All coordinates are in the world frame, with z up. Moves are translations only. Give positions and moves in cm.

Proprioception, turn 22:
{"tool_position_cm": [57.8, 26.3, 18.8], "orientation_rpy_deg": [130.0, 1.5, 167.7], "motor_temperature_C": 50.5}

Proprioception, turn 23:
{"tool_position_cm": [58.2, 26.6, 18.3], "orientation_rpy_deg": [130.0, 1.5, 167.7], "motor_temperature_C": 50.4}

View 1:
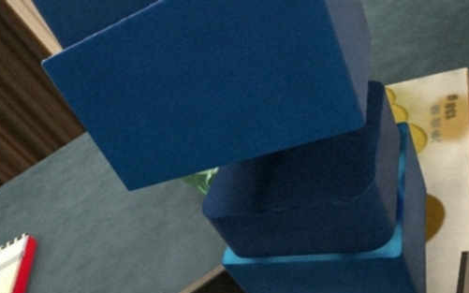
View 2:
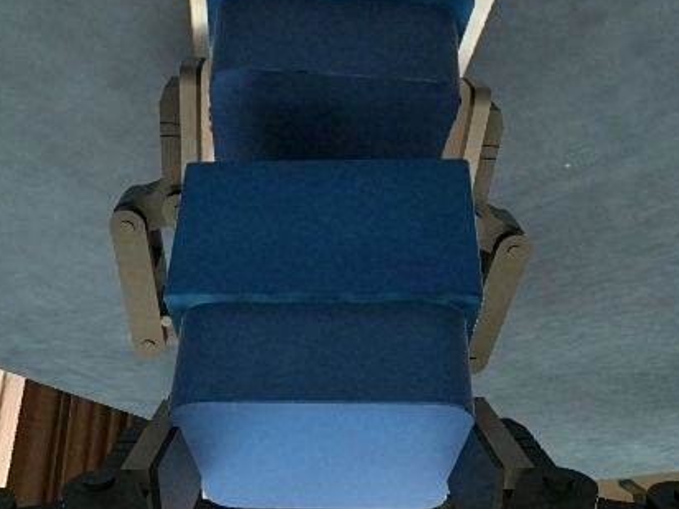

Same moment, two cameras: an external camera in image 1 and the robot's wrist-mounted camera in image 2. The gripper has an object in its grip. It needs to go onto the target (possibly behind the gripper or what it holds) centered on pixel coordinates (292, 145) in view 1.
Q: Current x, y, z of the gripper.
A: [58.2, 26.6, 18.3]
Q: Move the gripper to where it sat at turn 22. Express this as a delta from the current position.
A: [-0.4, -0.3, 0.5]
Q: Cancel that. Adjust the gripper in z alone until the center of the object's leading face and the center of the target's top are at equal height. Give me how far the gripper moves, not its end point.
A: [0.0, 0.0, -2.3]
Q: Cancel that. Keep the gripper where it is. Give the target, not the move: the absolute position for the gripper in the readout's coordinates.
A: [58.2, 26.6, 18.3]
